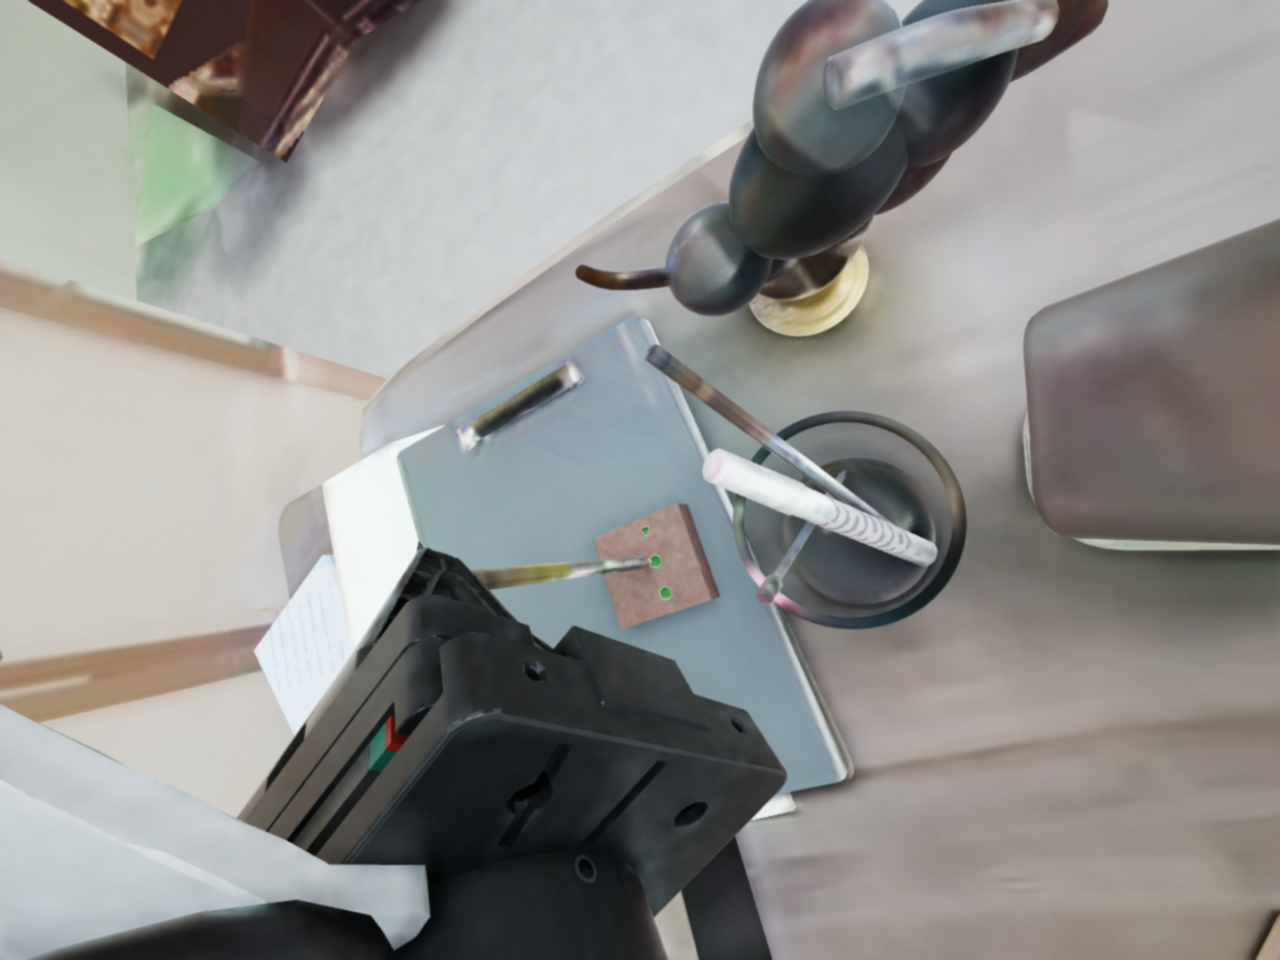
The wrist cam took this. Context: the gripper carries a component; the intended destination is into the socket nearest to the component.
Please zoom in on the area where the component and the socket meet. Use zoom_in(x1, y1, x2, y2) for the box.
zoom_in(590, 510, 690, 610)
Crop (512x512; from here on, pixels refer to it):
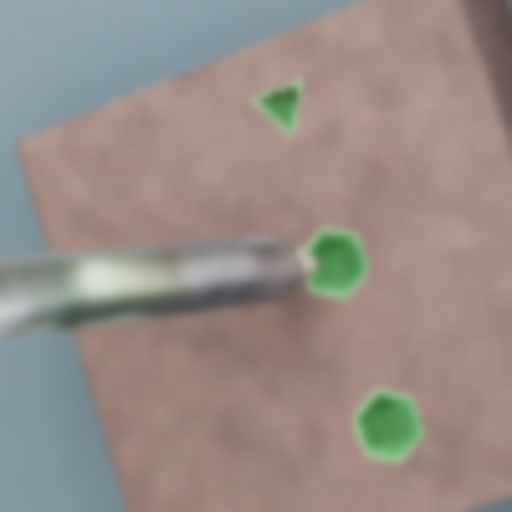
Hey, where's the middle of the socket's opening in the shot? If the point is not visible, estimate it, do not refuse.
(334, 263)
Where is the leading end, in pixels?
(322, 262)
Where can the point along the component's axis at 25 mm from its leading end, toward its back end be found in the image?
(234, 272)
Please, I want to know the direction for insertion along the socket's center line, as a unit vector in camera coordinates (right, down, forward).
[0.40, 0.09, 0.91]
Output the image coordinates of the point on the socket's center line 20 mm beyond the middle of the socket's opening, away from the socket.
(266, 271)
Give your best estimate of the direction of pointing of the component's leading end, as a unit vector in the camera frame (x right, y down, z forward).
[0.40, 0.10, 0.91]
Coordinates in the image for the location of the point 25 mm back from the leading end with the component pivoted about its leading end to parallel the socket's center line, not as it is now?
(233, 274)
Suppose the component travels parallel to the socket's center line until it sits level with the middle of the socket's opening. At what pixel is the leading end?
(348, 259)
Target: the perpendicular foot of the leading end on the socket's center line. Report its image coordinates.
(308, 266)
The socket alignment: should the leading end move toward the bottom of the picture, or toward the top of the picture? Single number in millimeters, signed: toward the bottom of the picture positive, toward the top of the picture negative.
0
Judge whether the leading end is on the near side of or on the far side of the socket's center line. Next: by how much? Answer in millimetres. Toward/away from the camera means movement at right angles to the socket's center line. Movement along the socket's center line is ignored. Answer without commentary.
2 mm to the near side
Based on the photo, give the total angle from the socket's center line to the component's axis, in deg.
0
